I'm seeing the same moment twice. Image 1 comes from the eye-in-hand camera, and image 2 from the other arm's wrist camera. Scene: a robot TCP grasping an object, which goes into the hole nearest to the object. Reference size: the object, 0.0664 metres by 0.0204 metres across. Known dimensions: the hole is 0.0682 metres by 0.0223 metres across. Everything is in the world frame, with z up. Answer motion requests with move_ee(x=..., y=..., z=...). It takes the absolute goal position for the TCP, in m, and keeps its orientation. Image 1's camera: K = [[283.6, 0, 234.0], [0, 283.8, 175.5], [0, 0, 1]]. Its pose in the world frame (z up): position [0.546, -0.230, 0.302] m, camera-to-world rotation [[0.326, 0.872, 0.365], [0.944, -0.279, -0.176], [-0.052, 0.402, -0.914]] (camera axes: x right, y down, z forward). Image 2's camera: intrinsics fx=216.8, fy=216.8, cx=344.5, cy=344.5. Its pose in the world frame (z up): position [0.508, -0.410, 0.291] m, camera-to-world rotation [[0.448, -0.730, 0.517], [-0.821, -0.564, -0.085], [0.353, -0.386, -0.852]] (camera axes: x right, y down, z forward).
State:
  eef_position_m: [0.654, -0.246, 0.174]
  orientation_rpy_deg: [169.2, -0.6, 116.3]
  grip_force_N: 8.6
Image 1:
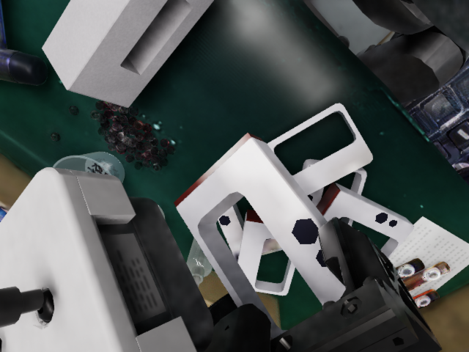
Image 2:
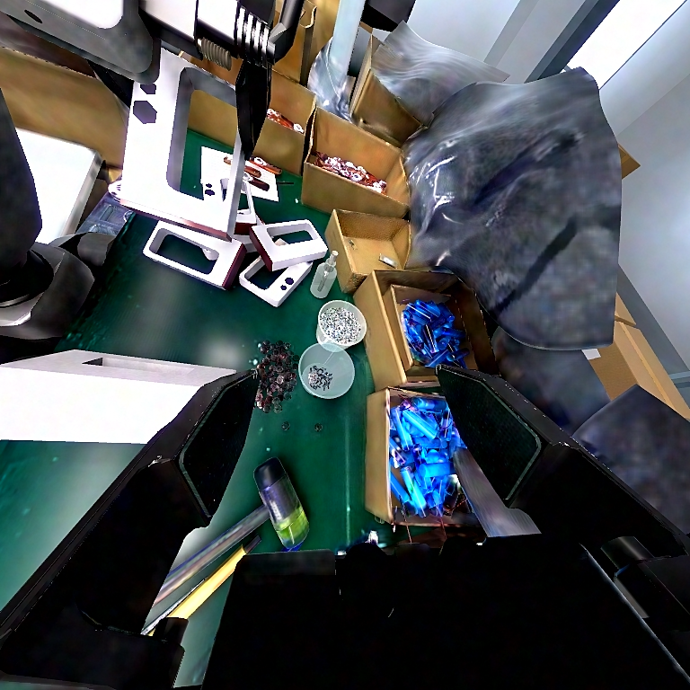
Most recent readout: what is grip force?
8.6 N
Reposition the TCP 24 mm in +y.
move_ee(x=0.654, y=-0.222, z=0.174)
